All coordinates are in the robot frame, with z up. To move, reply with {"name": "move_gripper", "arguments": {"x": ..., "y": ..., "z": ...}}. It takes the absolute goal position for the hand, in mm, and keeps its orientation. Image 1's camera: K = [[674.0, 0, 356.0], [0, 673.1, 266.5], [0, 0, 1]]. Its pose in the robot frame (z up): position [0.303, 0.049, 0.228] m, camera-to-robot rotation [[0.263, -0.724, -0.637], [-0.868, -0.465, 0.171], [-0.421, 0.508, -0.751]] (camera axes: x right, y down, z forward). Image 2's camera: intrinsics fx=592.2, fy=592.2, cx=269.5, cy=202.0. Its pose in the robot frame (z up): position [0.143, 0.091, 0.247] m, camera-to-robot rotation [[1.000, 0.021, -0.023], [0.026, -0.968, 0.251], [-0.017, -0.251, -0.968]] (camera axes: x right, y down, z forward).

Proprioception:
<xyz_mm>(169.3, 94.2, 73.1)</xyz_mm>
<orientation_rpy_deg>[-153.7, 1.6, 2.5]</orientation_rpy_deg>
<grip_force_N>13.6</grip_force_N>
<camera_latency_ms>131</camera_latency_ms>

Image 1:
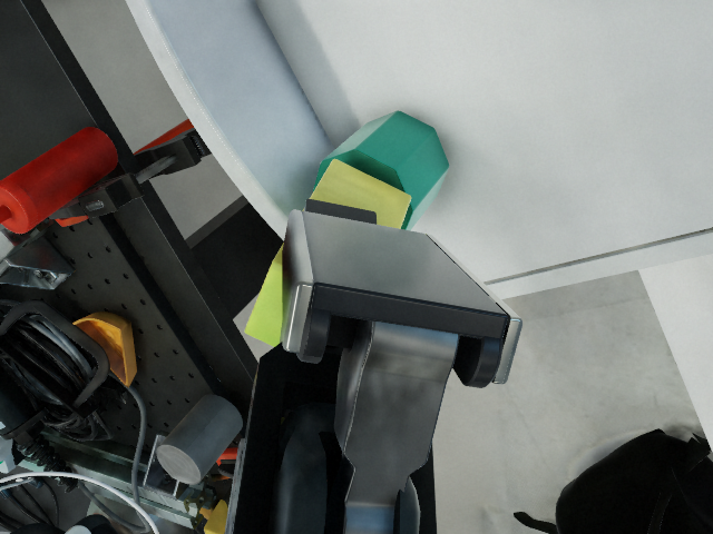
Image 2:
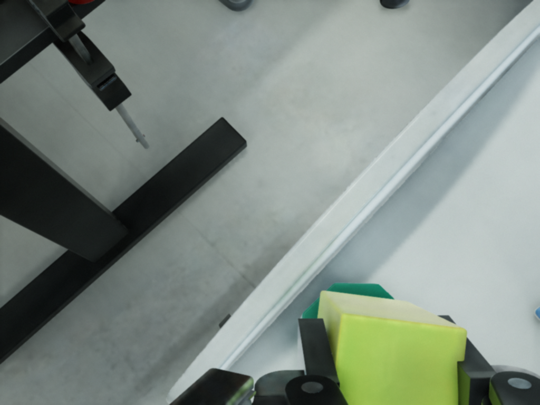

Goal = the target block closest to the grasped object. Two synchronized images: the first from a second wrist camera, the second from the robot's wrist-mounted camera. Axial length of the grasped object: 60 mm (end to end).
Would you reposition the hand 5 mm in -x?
{"name": "move_gripper", "arguments": {"x": 164.3, "y": 94.2, "z": 73.1}}
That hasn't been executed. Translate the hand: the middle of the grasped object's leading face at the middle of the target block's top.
{"name": "move_gripper", "arguments": {"x": 169.2, "y": 94.5, "z": 68.7}}
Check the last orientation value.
[-153.7, 1.6, 2.5]
